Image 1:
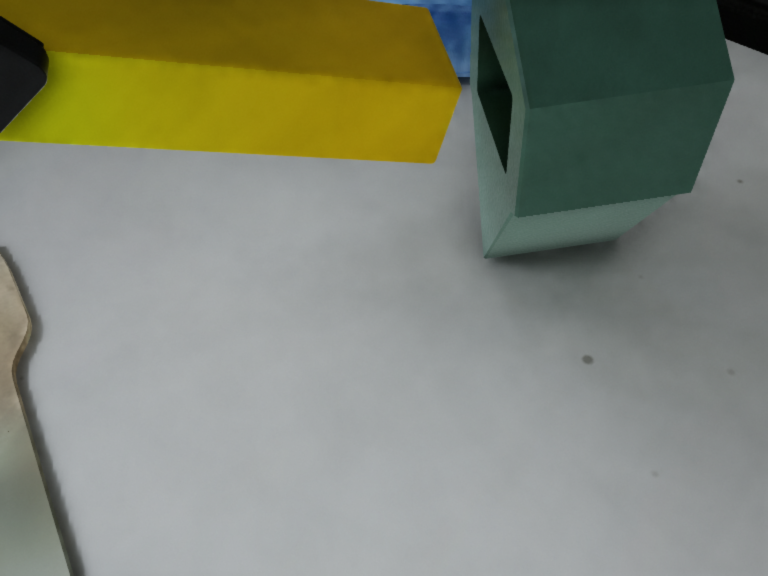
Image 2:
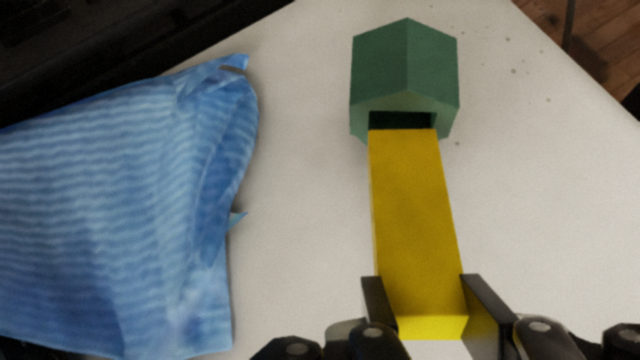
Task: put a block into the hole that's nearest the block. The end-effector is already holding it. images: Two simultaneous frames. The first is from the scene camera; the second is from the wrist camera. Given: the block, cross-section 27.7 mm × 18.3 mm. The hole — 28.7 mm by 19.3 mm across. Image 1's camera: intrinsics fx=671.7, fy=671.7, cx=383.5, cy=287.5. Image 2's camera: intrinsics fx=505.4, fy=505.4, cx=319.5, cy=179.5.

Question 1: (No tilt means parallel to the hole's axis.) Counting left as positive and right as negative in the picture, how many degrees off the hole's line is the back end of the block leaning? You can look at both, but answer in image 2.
-5°
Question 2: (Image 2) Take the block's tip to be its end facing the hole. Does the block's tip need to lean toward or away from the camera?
It needs to lean toward the camera.
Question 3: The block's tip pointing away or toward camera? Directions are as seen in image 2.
away
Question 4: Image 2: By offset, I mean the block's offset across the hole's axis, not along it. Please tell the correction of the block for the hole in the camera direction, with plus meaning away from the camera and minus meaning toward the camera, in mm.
+3.6 mm
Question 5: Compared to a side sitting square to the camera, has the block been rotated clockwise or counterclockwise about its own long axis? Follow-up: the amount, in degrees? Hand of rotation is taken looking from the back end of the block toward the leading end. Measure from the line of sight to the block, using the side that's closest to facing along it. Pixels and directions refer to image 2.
Clockwise, 10 degrees
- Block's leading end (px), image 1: (432,85)
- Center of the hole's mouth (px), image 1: (492,93)
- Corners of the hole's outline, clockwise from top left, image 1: (479,12), (512,96), (506,176), (477,91)
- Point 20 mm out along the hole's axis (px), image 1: (396,107)
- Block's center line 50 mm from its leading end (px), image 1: (171,61)
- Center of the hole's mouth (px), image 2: (401,122)
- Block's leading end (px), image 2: (400,143)
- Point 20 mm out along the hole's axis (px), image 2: (400,163)
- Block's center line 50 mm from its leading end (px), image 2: (412,242)
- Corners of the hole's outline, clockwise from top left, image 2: (369,110), (437,112), (431,133), (367,131)
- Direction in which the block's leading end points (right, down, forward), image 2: [0.01, -0.76, 0.65]
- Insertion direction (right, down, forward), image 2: [0.07, -0.92, 0.38]
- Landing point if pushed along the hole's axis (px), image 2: (400,118)
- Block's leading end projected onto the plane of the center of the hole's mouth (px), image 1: (492,76)
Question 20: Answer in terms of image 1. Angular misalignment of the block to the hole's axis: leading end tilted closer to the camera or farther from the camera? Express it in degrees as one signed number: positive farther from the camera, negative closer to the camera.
+14
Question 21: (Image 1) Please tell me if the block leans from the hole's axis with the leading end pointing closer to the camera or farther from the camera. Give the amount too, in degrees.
Farther, 14 degrees
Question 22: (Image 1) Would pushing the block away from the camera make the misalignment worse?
No
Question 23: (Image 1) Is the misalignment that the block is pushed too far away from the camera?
No
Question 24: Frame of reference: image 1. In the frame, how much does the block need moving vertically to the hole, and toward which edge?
3.3 mm, toward the bottom edge
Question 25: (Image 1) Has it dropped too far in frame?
No
